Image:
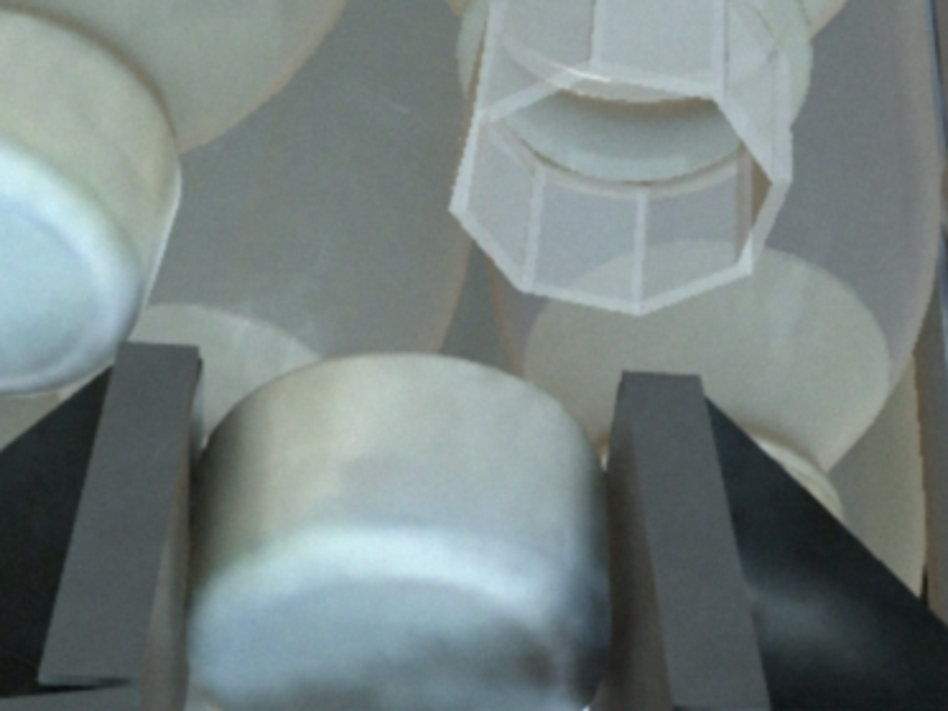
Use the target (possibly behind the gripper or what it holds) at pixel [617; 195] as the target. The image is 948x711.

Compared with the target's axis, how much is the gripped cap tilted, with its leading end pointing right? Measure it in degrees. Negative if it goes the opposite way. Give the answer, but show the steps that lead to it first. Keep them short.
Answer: Leading end at (402, 484)
10 mm back along its center line: (398, 588)
If it were straight, that would be at (385, 586)
The difference has a component of 12.6 px right
At about 13.12 px/mm, that's 12.6 / 13.12 = 1.0 mm
Its back end leans asin(1.0 / 10) = 6° that way, so its leading end points left
=> -6

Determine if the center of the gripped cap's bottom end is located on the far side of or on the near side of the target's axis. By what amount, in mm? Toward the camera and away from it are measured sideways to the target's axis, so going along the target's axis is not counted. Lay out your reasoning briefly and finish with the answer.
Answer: Leading end at (402, 484), target at (617, 195)
Gap along the axis ≈ 17.7 mm
Pushed straight on, it lands at (427, 324)
Its miss has a component of 149.8 px to the far side
Scale that way ≈ 8.71 px/mm
Offset = 149.8 / 8.71 = 17.2 mm
=> Far side, 17.2 mm

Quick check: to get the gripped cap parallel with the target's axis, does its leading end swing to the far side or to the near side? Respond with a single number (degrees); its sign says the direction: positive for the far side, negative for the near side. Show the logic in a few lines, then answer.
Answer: If it were straight, the gripped cap would be seen about 52° from end-on
It's seen about 52° from end-on
Its back end leans 52 - 52 = 0°
=> 0

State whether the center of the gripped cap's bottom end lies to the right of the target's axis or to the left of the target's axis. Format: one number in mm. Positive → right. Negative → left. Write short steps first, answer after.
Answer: Leading end at (402, 484), target at (617, 195)
Gap along the axis ≈ 17.7 mm
Pushed straight on, it lands at (427, 324)
Its miss has a component of 173.2 px left
Scale that way ≈ 12.17 px/mm
Offset = 173.2 / 12.17 = 14.2 mm
=> -14.2

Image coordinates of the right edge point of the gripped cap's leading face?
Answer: (605, 493)

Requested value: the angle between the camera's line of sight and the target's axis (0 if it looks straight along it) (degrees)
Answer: 42°

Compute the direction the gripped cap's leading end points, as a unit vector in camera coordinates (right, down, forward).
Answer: [0.01, -0.76, 0.65]

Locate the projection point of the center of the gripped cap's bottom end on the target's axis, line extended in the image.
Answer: (605, 360)
